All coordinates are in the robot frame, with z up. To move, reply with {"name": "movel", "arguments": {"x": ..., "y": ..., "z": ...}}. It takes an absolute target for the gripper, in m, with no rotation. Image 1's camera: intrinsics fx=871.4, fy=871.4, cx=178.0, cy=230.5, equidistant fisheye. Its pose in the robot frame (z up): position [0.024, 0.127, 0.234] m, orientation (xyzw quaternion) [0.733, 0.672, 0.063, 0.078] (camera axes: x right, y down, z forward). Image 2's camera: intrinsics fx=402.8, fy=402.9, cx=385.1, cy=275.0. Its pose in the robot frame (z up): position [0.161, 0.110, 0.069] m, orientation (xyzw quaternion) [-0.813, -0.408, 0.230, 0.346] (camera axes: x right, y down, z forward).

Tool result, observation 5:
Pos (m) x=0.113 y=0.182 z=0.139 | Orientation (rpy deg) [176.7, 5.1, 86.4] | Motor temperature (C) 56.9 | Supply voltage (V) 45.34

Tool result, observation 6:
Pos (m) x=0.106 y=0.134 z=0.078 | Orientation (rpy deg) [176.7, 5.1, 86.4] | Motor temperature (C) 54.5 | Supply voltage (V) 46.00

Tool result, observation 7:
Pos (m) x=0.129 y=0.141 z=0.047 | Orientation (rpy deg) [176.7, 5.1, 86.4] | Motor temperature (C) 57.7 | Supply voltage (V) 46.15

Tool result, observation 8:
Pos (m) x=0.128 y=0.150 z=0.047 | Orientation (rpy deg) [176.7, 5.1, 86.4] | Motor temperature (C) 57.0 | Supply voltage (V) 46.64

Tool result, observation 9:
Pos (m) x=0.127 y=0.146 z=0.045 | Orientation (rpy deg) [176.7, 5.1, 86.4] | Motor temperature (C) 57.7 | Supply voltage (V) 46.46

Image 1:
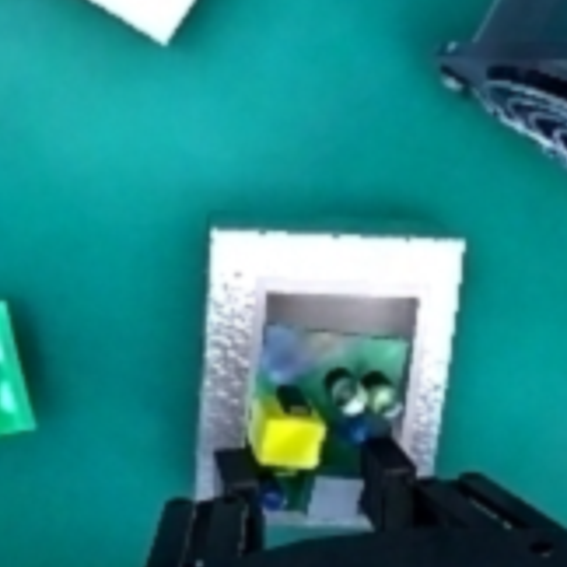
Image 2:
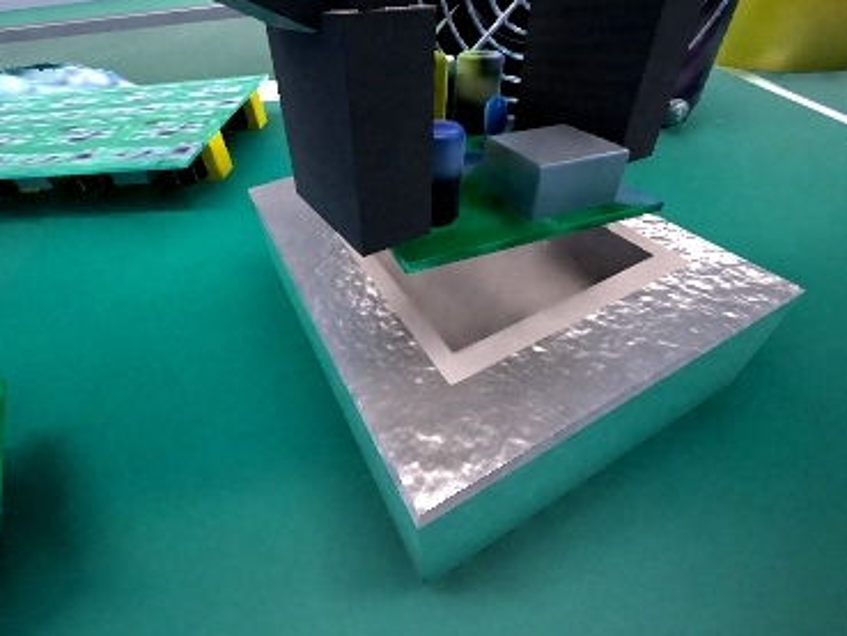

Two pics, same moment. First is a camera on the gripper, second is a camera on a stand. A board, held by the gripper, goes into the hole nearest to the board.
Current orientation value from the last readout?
[176.7, 5.1, 86.4]
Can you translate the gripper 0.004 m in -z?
{"name": "movel", "arguments": {"x": 0.127, "y": 0.146, "z": 0.041}}
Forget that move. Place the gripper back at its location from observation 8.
{"name": "movel", "arguments": {"x": 0.128, "y": 0.150, "z": 0.047}}
